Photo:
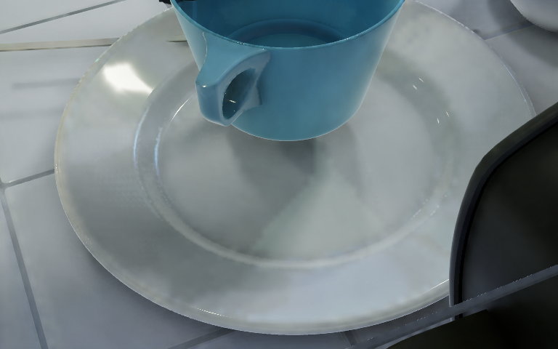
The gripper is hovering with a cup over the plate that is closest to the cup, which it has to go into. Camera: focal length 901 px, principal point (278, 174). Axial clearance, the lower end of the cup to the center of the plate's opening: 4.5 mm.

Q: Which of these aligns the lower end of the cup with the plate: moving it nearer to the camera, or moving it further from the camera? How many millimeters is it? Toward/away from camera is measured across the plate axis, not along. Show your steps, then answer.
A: Leading end at (286, 87), plate at (295, 122)
Gap along the axis ≈ 4.5 mm
Pushed straight in, it lands at (287, 94)
Its miss has a component of 28.5 px further from the camera
Scale that way ≈ 1.56 px/mm
Offset = 28.5 / 1.56 = 18.3 mm
So: 18.3 mm nearer
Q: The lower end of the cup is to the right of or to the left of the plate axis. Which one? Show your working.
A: Leading end at (286, 87), plate at (295, 122)
Gap along the axis ≈ 4.5 mm
Pushed straight in, it lands at (287, 94)
Its miss has a component of 7.7 px to the left
Scale that way ≈ 2.24 px/mm
Offset = 7.7 / 2.24 = 3.4 mm
So: Left
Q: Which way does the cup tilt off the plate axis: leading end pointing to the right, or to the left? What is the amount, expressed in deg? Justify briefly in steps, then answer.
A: Leading end at (286, 87)
30 mm back along its center line: (287, 35)
If it were straight, that would be at (285, 34)
The difference has a component of 1.7 px to the right
At about 2.36 px/mm, that's 1.7 / 2.36 = 0.7 mm
Its top leans asin(0.7 / 30) = 1° that way, so its leading end points to the left
So: 1° left
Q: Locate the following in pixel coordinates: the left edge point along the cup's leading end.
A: (209, 88)
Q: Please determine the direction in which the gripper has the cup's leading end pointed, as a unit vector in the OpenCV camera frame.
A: [0.01, 0.66, 0.75]
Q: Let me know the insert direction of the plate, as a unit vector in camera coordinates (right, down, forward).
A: [0.03, 0.67, 0.75]
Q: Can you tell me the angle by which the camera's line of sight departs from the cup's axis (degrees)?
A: 47
